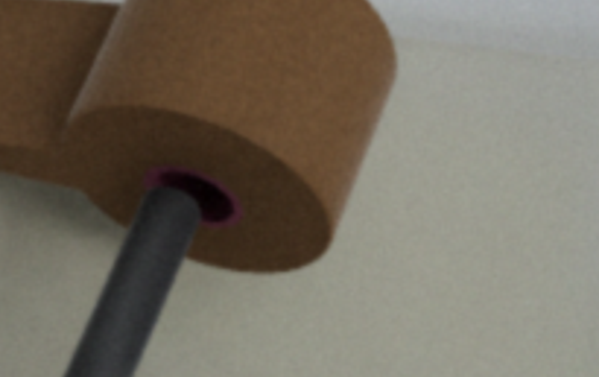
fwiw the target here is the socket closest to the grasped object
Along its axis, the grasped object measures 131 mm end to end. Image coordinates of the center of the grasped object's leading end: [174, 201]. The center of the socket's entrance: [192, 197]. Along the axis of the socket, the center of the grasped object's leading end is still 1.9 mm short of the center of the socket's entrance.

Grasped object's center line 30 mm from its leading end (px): [112, 344]
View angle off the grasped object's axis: 59.5 deg
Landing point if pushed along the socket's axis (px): [178, 192]
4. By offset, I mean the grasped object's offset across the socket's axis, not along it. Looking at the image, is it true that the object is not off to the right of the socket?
Yes
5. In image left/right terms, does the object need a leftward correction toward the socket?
No
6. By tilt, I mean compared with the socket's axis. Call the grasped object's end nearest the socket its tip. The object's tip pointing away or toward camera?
away
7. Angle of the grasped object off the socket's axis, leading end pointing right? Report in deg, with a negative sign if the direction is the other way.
0.0
